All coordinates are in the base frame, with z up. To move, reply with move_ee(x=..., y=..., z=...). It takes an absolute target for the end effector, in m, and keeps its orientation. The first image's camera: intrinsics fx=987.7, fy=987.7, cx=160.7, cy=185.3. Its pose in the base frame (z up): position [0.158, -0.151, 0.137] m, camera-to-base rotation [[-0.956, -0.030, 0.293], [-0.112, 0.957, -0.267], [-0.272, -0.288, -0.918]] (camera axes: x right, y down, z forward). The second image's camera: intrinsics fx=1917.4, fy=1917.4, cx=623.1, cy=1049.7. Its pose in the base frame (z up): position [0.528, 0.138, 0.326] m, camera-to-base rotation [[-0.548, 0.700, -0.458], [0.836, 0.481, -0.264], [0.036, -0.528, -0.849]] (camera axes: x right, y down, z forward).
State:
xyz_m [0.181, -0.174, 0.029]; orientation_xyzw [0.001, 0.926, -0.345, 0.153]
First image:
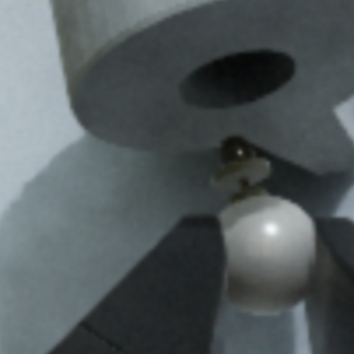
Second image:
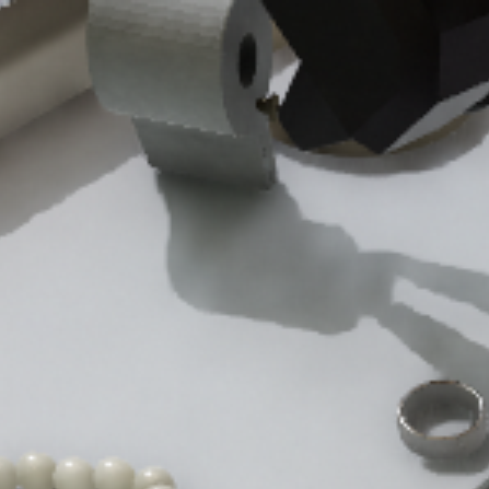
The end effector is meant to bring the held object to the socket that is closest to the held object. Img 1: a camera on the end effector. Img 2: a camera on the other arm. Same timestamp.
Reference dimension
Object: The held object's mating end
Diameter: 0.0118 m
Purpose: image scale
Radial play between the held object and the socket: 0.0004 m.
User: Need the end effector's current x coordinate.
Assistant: 0.181
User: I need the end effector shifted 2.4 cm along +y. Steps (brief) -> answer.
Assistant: Now at [0.181, -0.174, 0.029]
Move by [0.000, 0.024, 0.000]
x: 0.181 + 0.000 = 0.181
y: -0.174 + 0.024 = -0.150
z: 0.029 + 0.000 = 0.029
So: move_ee(x=0.181, y=-0.150, z=0.029)
